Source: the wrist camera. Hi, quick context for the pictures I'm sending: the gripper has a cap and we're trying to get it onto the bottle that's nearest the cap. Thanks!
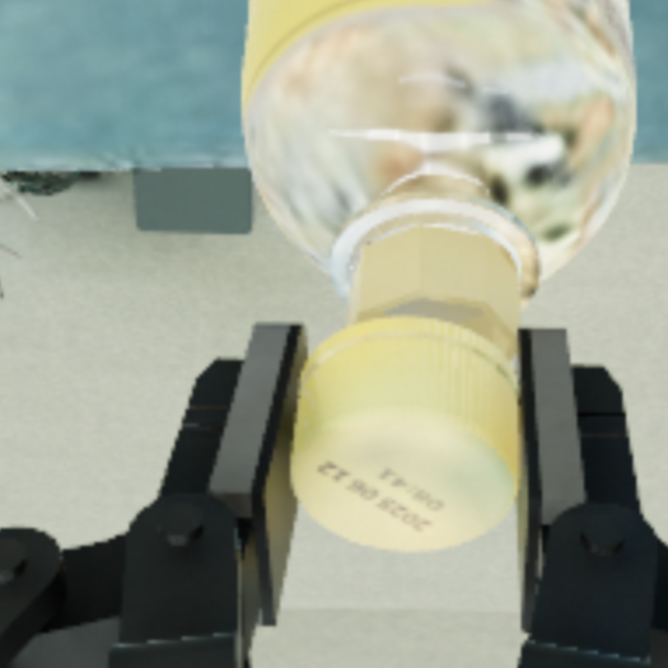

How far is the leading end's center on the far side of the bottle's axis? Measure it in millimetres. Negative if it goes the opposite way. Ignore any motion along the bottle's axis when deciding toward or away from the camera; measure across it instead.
0.3

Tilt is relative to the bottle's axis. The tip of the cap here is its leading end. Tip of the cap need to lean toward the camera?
Yes

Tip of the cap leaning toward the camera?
No

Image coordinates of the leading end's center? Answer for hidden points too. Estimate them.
[409, 391]

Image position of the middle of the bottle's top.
[432, 348]

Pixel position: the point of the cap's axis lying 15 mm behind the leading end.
[404, 479]

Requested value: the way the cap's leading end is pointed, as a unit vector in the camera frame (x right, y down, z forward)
[0.04, -0.67, 0.74]

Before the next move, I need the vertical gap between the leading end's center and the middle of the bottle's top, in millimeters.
7.6 mm

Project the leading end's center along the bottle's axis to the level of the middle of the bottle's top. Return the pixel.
[411, 348]

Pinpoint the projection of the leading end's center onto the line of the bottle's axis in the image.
[430, 391]

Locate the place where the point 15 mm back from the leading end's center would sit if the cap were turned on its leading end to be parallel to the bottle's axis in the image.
[405, 484]

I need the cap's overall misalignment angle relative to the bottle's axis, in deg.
4°
